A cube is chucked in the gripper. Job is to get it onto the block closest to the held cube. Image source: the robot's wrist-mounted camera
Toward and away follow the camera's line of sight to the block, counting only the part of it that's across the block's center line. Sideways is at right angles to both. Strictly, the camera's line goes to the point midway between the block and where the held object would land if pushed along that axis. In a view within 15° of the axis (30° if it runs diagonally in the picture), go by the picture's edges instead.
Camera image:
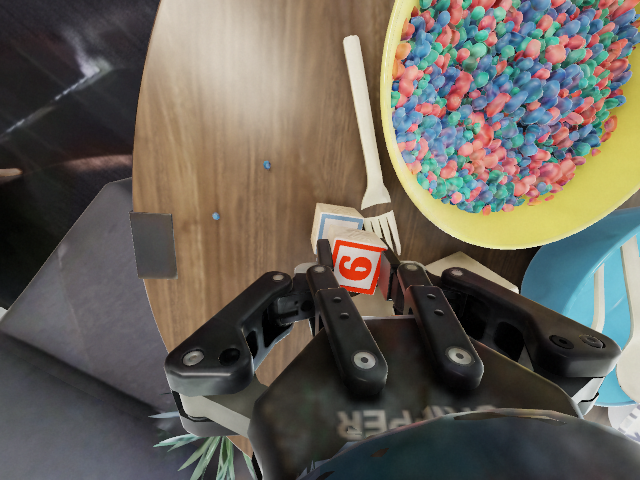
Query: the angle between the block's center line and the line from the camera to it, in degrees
22

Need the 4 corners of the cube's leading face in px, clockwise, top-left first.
x=329, y=223, x=375, y=232, x=363, y=274, x=319, y=267

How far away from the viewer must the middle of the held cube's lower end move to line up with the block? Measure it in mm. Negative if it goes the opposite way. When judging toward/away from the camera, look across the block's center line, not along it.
-7.5

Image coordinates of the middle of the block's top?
x=339, y=237

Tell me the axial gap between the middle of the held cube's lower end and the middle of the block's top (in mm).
7.7

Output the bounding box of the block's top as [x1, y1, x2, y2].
[314, 213, 364, 258]

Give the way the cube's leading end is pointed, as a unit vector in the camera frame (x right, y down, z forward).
[-0.06, -0.30, 0.95]

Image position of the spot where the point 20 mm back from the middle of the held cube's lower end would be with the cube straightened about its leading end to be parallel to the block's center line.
x=354, y=262

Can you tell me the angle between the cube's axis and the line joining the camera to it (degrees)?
22

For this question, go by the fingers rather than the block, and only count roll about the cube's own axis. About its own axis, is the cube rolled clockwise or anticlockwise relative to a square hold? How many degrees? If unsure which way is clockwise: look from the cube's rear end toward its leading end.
12° clockwise

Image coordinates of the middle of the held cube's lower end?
x=347, y=249

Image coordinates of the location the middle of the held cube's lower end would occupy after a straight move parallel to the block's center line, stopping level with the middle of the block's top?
x=344, y=245

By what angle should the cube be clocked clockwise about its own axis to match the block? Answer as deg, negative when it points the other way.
-3

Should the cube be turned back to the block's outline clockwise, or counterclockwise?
counterclockwise

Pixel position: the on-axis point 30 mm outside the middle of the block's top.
x=349, y=254
